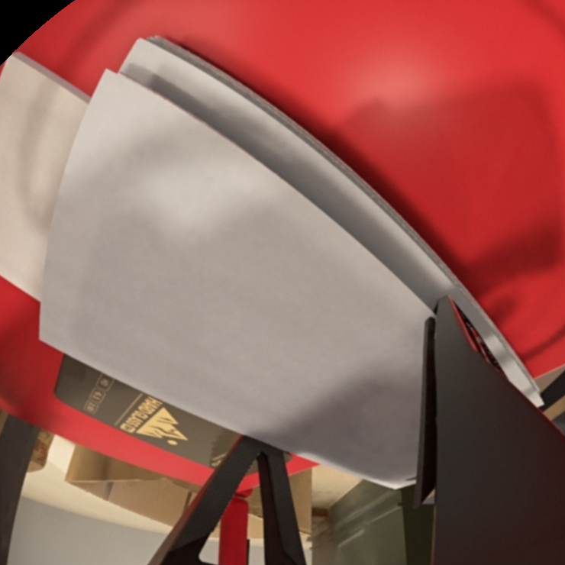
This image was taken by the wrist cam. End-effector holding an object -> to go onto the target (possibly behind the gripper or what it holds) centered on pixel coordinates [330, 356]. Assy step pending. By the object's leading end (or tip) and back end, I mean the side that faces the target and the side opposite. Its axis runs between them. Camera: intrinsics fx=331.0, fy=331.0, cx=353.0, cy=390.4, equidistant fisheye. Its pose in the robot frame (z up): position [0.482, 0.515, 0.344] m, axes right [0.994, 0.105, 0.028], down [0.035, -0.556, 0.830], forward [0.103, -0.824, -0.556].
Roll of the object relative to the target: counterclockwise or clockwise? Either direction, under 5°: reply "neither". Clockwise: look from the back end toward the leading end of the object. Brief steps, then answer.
Across its leading end, its midline runs from (56, 242) to (461, 467)
Matched to the target, that would run from (55, 248) to (465, 465)
So it's rolled about 1° clockwise
So: neither
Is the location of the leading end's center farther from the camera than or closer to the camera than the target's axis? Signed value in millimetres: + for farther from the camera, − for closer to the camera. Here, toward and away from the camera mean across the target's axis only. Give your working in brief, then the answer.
Leading end at (332, 398), target at (330, 356)
Gap along the axis ≈ 9.6 mm
Pushed straight on, it lands at (332, 373)
Its miss has a component of 16.9 px farther from the camera
Scale that way ≈ 1.98 px/mm
Offset = 16.9 / 1.98 = 8.5 mm
So: 8.5
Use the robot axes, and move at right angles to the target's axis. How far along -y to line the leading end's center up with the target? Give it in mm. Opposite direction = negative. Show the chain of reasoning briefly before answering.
Move right ≈ -0.7 mm, along [1.00, 0.04, 0.00]
Move farther from the camera ≈ -8.5 mm, along [0.04, -1.00, 0.00]
y: -0.7 × 0.04 + -8.5 × -1.0 = 8.5 mm
So: -8.5
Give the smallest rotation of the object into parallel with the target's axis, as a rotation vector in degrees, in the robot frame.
[0, 1, 0]
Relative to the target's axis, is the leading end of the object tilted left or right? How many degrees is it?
1° right
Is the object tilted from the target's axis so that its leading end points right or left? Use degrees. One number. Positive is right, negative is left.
1
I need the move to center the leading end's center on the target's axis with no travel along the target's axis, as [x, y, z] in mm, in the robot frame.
[-1.0, 8.5, 0.0]
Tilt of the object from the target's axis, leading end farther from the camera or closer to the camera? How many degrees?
0°
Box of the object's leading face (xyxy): [43, 71, 539, 487]
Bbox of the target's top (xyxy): [48, 44, 529, 458]
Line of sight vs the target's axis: 50°
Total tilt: 1°
